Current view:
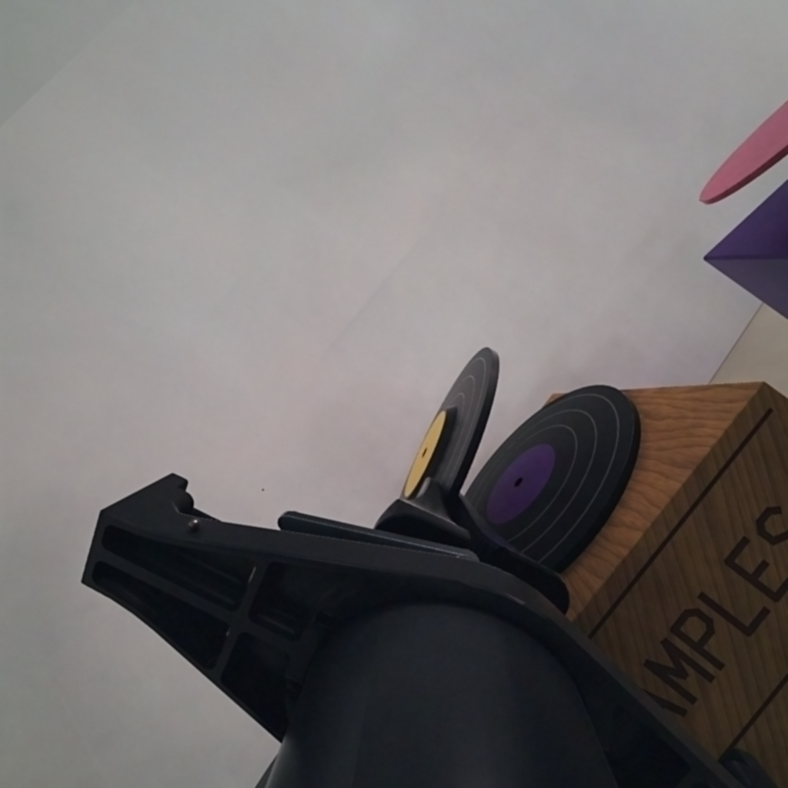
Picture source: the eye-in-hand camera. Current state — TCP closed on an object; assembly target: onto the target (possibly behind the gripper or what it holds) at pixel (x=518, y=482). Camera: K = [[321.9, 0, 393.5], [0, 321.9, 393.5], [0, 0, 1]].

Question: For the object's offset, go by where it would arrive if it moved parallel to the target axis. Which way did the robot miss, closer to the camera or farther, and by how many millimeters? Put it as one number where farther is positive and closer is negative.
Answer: +5.4 mm

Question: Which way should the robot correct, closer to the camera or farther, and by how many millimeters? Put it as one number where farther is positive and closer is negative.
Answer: -5.4 mm

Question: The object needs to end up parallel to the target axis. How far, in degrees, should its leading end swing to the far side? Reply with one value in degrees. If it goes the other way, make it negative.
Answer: -1.3

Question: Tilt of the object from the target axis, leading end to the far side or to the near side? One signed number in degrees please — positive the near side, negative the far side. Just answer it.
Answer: -1.3

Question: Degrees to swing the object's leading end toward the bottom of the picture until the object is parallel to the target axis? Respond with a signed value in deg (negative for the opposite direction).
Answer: 12.9

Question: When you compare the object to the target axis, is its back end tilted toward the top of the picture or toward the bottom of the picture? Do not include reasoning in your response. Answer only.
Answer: down
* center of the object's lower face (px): (437, 458)
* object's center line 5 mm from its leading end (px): (430, 455)
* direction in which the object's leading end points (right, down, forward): [0.90, 0.43, -0.02]
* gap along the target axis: 46.2 mm
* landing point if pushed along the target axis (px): (496, 505)
